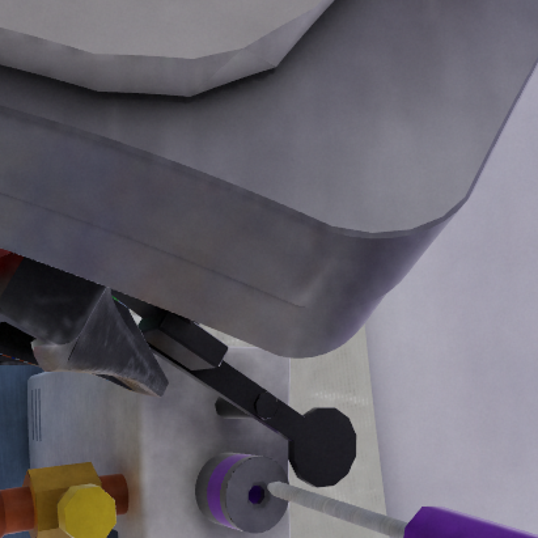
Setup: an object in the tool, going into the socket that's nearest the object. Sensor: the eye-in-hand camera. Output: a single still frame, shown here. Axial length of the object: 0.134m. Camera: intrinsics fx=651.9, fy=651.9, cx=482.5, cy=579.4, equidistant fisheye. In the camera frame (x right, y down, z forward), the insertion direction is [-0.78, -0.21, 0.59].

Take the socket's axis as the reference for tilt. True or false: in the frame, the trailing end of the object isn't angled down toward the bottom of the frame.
False

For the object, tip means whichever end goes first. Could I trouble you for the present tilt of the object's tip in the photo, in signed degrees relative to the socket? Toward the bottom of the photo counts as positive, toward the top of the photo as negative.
-4°
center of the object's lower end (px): [270, 486]
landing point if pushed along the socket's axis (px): [242, 481]
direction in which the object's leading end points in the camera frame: [-0.78, -0.28, 0.56]
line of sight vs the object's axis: 36°

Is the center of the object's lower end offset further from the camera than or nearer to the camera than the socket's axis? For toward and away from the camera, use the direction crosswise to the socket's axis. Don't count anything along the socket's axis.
nearer

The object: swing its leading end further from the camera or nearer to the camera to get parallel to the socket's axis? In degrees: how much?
further, 2°
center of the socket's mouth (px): [258, 495]
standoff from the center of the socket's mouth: 18.3 mm

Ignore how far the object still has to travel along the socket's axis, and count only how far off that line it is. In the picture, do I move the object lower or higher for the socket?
Move it lower in the picture.
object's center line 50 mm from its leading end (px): [371, 520]
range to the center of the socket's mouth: 23.8 cm
